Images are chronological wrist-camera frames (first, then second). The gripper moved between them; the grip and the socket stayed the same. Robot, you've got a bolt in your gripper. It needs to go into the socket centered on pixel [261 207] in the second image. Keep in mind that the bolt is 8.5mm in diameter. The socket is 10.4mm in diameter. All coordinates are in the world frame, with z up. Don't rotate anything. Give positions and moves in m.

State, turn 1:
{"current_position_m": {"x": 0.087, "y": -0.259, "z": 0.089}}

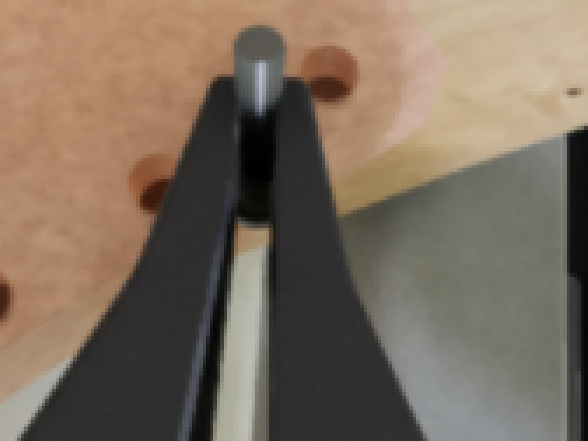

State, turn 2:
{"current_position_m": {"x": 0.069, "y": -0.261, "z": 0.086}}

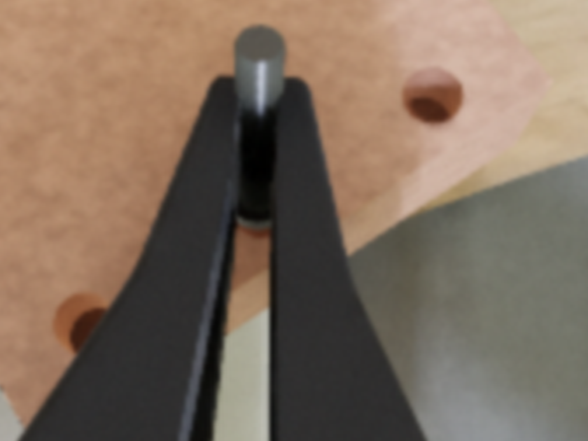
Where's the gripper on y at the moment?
-0.261 m
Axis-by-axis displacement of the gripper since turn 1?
{"x": -0.018, "y": -0.002, "z": -0.003}
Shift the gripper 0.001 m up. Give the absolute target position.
{"x": 0.069, "y": -0.261, "z": 0.087}
